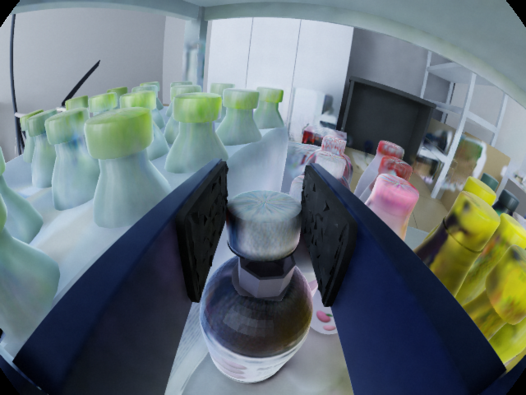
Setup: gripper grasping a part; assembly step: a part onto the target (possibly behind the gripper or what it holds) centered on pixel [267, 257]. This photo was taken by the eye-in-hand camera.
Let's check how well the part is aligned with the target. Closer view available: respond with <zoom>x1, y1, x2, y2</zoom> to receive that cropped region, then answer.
<zoom>180, 200, 330, 350</zoom>
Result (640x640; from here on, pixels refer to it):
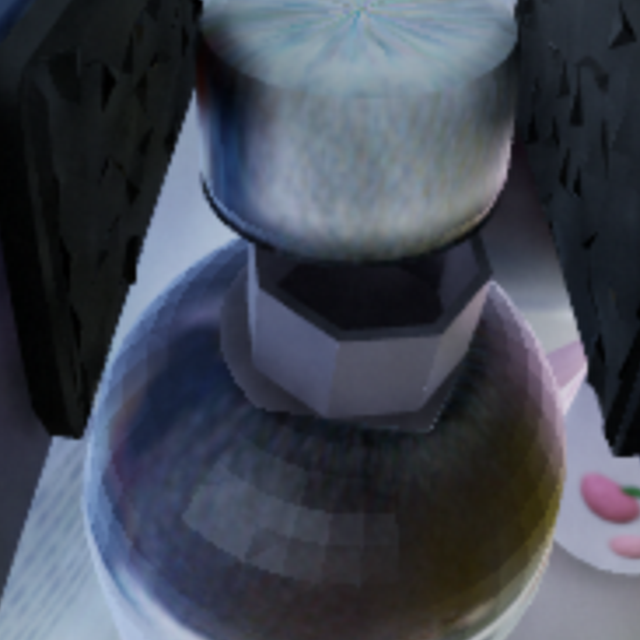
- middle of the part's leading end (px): (352,168)
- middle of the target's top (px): (370,244)
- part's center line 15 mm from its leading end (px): (356,41)
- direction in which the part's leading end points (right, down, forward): [-0.03, 0.91, 0.40]
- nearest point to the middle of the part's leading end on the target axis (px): (378,203)
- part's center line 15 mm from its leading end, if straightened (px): (369,55)
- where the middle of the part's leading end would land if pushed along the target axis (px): (346,210)

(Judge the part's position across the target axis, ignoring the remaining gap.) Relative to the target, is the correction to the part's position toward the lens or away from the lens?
Toward the lens

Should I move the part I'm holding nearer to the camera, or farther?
I should move it nearer.

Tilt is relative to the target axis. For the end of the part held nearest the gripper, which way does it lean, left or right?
left

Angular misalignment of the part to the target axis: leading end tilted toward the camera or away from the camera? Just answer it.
toward

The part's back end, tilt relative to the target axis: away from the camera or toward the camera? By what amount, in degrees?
away, 8 degrees
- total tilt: 10 degrees
